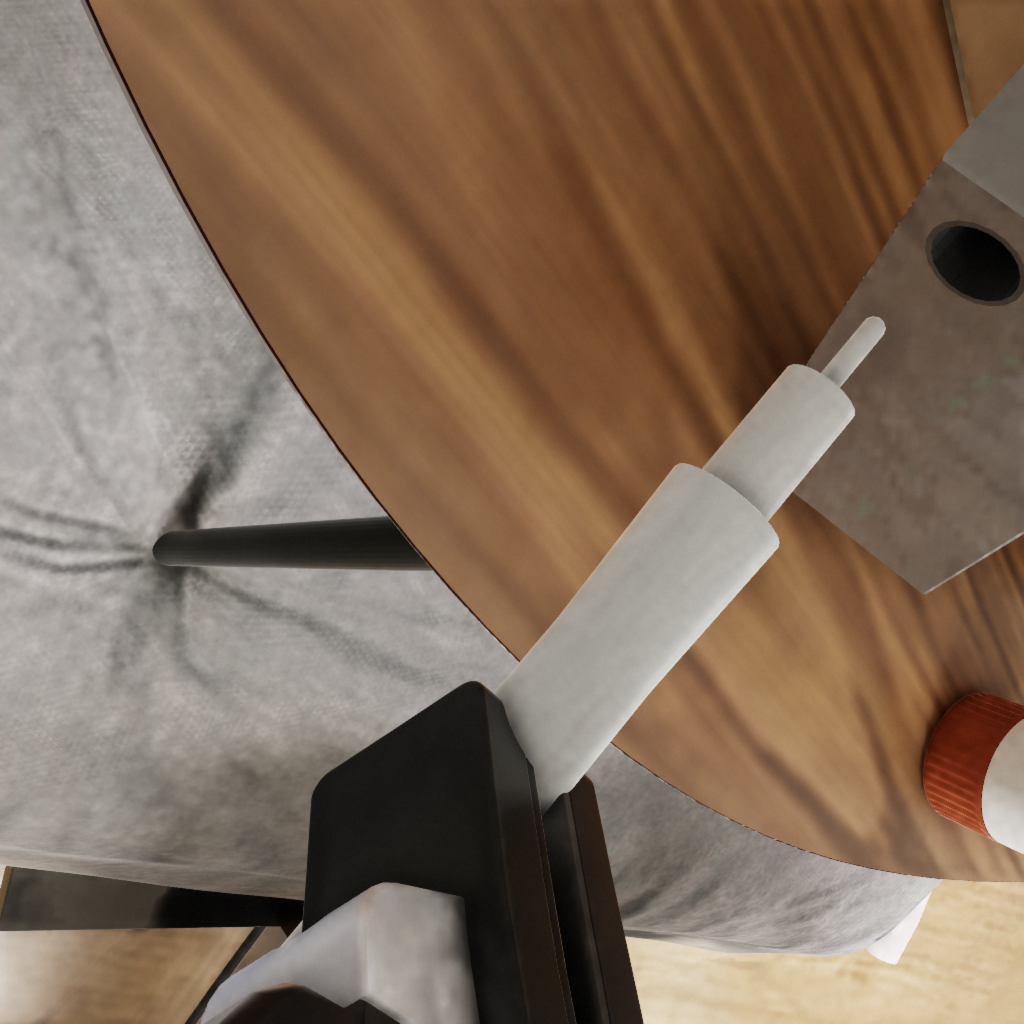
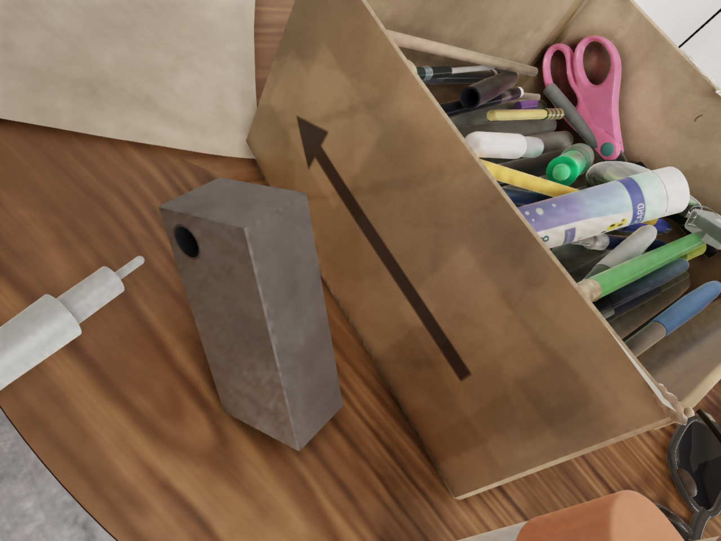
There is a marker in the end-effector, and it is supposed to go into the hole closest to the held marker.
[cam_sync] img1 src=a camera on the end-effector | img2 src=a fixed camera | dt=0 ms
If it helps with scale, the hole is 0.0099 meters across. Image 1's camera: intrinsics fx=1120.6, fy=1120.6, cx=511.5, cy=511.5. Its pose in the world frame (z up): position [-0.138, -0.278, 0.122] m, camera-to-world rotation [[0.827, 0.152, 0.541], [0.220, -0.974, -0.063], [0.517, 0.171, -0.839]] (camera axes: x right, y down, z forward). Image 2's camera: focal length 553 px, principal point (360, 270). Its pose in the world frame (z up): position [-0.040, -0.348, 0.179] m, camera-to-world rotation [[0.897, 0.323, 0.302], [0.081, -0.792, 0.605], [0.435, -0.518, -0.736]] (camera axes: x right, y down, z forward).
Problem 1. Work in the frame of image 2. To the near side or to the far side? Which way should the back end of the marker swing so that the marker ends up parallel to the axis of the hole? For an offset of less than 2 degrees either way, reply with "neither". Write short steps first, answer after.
If it were straight, the marker would be seen about 65° from end-on
It's seen about 68° from end-on
Its back end leans 68 - 65 = 3° to the far side, so its leading end points to the near side
Answer: Near side
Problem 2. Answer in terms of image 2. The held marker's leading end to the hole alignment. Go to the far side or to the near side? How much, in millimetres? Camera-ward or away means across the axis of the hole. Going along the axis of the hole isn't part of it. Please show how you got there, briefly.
Image 2: leading end at (143, 257), hole at (186, 242)
Image 1: leading end at (880, 319), hole at (974, 264)
Let g be the gap along the axis, d the offset away from image 2's camera, and s the offset downward in image 2
s ≈ -1.9 mm
In image 2 it looks 12.2 mm out along the axis: 0.87 g + 0.49 d = 12.2
In image 1 it looks -3.7 mm across the axis (right is positive): -0.89 d + 0.45 s = -3.7
Solving: g = 12.2 mm, d = 3.2 mm
Answer: 3.2 mm to the near side
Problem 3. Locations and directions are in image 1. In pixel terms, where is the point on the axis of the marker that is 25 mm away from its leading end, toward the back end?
(727, 504)
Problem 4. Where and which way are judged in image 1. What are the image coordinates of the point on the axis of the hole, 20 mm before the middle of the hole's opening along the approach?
(864, 395)
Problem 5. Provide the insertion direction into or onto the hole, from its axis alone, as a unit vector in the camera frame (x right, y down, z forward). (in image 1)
[0.65, -0.71, 0.26]
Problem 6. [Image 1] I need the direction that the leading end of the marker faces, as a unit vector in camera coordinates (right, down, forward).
[0.65, -0.75, 0.13]
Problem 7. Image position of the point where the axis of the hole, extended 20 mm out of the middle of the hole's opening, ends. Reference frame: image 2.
(126, 274)
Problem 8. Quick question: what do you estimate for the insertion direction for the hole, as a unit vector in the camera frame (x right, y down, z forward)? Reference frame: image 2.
[0.58, -0.46, 0.67]
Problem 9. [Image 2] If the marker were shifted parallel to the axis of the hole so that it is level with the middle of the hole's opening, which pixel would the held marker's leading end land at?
(178, 239)
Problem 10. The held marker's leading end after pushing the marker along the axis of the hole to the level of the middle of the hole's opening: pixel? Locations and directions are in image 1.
(946, 242)
